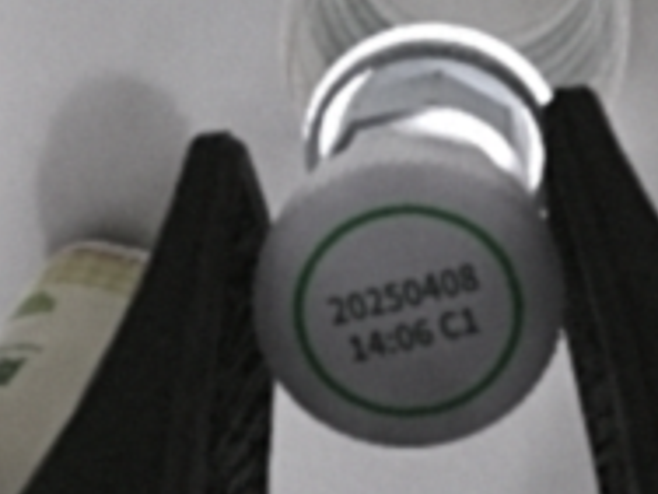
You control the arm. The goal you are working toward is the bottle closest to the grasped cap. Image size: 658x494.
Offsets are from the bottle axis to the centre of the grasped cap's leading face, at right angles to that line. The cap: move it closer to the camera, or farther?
Closer
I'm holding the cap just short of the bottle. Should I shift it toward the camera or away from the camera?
I should shift it toward the camera.
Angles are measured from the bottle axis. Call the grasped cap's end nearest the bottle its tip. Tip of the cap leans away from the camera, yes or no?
Yes
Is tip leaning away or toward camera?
away
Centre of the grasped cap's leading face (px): (410,273)
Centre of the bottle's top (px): (420,206)
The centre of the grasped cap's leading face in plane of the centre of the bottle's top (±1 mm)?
No
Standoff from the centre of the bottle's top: 10.0 mm
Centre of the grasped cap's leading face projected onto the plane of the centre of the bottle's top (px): (418,231)
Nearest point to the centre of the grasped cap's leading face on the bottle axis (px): (412,246)
